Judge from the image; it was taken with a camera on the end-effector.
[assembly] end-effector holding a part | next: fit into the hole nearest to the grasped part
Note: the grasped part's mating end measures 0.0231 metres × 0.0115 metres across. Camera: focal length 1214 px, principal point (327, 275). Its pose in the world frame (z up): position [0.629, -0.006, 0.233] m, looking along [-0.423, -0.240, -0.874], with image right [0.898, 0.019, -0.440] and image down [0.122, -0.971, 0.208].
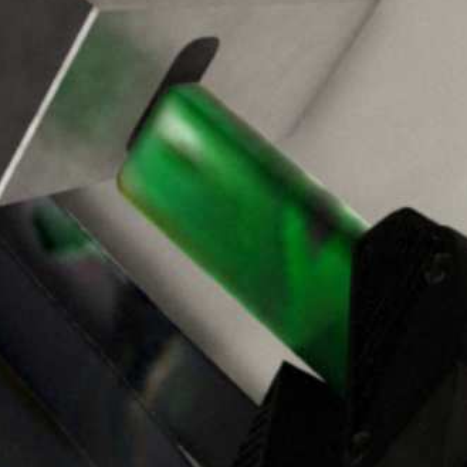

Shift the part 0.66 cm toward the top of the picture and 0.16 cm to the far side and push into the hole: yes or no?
No. Tilt the part's rear end 2° to the far side, pivoting on its leading end. Then make that move, and guide it straight in.

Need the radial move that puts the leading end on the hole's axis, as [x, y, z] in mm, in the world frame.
[3.0, 4.3, -4.4]

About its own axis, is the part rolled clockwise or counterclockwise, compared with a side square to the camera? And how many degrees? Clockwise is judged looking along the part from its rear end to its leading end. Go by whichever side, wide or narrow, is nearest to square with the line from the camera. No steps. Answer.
Counterclockwise, 29°

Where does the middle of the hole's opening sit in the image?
(172, 95)

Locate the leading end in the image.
(150, 129)

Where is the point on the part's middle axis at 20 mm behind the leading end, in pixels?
(235, 206)

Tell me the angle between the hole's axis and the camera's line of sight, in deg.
67°

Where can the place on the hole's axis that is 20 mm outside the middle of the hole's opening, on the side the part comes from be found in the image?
(258, 172)

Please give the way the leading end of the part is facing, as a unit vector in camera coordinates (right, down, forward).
[-0.72, -0.65, 0.25]

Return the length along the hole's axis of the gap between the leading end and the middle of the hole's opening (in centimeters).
0.17 cm

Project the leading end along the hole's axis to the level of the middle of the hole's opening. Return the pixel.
(143, 122)
